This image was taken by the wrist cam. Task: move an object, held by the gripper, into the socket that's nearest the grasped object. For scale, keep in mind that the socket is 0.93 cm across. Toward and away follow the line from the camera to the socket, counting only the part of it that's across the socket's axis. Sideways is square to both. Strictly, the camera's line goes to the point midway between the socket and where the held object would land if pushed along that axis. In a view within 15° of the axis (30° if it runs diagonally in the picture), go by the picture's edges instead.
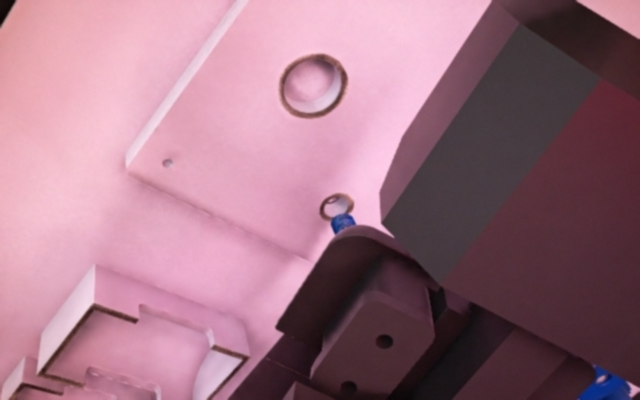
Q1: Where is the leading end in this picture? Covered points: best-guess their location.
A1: [342, 222]
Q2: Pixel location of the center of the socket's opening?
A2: [336, 207]
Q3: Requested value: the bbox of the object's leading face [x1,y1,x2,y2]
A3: [330, 212, 353, 231]
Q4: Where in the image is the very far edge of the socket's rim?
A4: [340, 216]
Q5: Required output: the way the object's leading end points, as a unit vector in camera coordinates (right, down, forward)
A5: [-0.24, -0.57, 0.78]
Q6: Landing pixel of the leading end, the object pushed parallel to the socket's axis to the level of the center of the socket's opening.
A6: [332, 201]
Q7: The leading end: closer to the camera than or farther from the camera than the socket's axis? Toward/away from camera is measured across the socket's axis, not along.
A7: closer
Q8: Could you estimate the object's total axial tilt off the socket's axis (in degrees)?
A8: 0.6°
